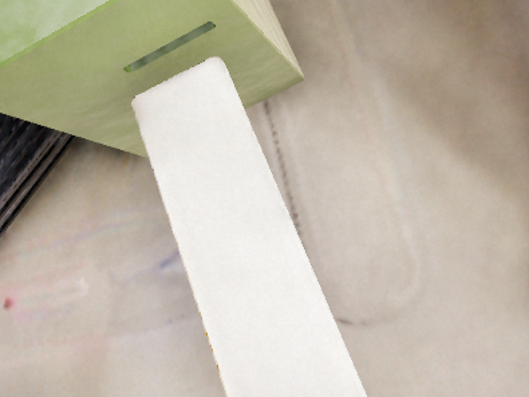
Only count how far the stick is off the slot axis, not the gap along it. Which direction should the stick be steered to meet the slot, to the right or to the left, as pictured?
It should be steered to the right.
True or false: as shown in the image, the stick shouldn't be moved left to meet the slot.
True
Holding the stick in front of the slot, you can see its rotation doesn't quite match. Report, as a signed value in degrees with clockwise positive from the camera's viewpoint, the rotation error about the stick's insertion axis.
+4.5 degrees
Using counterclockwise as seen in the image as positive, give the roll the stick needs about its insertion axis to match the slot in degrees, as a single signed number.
4.5
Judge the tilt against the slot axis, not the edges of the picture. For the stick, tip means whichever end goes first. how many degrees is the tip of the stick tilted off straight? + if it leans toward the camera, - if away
-8.4°
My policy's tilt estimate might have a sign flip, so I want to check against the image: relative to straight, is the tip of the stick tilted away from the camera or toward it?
The tip is tilted away from the camera.
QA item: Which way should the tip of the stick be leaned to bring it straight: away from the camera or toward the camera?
The tip should be leaned 8.4° toward the camera.
